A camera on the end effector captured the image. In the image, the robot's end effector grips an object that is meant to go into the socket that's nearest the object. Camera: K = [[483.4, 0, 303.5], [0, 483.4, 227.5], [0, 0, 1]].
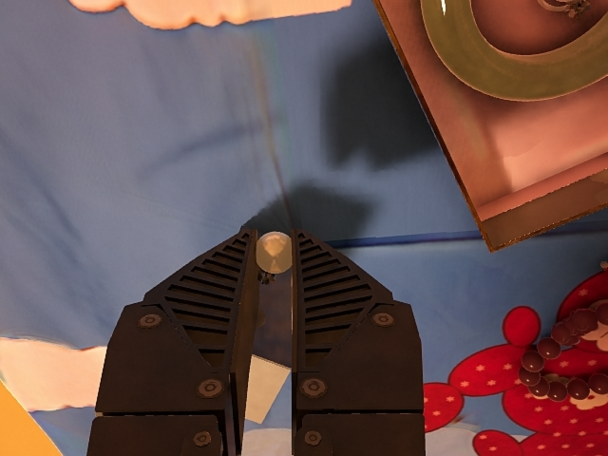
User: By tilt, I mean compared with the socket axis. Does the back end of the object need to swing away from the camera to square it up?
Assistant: Yes
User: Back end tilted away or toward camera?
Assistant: toward
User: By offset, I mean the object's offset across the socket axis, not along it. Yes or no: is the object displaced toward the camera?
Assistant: Yes
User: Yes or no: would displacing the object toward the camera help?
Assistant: No
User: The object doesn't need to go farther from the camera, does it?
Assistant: Yes, it does.
